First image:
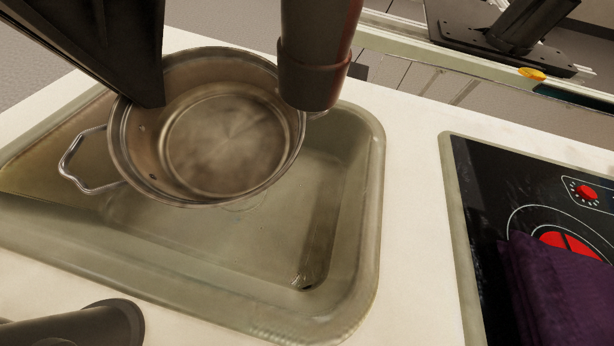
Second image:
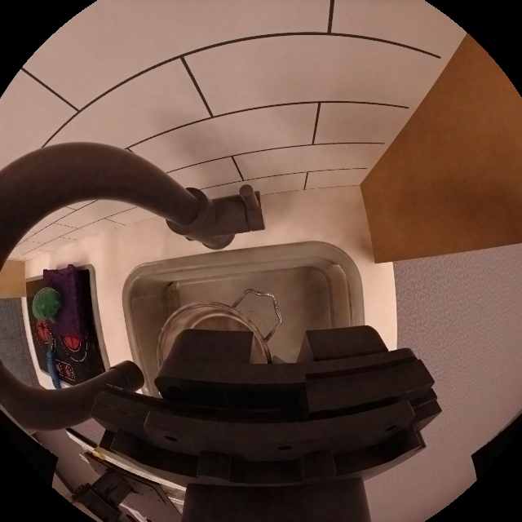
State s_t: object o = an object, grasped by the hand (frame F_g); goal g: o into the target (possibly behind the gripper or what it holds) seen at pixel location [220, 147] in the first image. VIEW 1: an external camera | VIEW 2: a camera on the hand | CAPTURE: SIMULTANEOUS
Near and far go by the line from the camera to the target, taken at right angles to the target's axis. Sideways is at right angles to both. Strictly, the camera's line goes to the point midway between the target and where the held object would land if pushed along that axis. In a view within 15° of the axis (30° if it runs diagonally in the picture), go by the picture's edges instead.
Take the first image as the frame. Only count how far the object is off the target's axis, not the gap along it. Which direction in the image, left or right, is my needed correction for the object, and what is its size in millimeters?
Left, 7.6 mm

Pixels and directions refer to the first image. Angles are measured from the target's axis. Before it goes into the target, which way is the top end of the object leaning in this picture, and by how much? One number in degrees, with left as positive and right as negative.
4°

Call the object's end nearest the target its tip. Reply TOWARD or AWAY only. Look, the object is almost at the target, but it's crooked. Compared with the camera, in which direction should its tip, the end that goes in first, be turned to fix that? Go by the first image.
TOWARD
